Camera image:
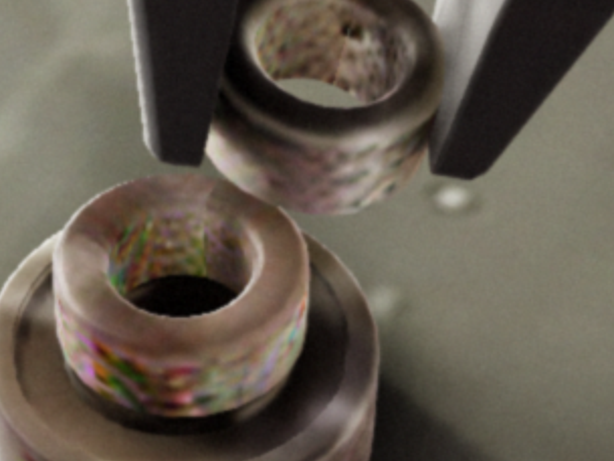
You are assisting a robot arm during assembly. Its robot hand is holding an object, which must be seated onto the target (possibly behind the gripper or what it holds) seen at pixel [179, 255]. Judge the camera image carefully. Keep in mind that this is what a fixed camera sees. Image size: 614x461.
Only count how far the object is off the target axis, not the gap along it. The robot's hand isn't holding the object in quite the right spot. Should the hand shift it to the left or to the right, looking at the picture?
It should shift it to the left.
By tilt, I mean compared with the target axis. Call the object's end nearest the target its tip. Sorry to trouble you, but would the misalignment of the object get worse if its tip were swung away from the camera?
Yes
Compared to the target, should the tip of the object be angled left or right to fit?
Right.
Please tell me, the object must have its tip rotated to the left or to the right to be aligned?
To the right.
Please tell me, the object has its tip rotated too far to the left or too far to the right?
Too far to the left.
